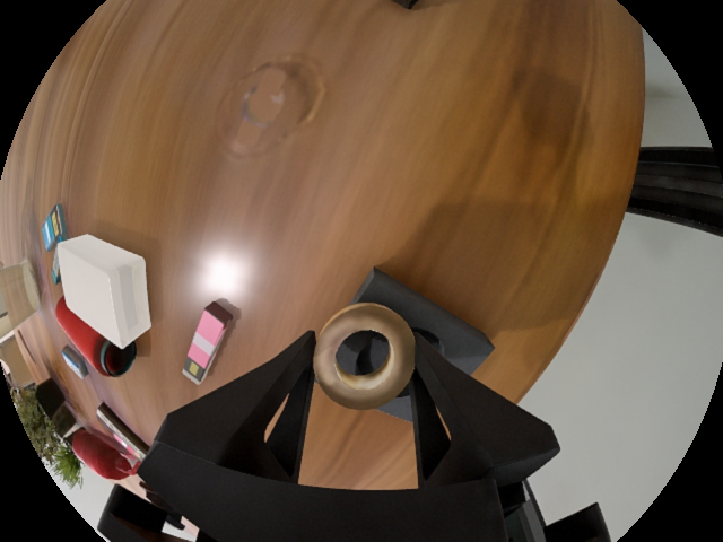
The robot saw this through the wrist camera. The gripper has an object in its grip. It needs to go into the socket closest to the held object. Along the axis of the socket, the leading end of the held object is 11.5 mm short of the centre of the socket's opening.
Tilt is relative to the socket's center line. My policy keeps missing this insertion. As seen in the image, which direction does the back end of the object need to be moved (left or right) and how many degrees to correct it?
Left, 2 degrees

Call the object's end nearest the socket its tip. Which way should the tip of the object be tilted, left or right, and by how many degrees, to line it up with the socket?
Right, 2 degrees

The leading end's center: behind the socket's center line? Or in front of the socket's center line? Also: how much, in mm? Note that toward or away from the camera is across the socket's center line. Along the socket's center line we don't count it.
20.4 mm in front

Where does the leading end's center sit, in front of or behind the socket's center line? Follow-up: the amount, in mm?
20.4 mm in front

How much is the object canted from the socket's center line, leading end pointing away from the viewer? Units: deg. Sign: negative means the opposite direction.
21

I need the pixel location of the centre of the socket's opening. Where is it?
[399, 366]

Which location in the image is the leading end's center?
[361, 350]

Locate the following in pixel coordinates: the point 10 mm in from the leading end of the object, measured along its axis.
[361, 355]

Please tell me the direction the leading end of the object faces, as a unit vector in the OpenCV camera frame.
[0.03, 0.07, 1.00]

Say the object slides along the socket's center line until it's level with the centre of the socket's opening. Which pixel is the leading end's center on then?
[362, 337]
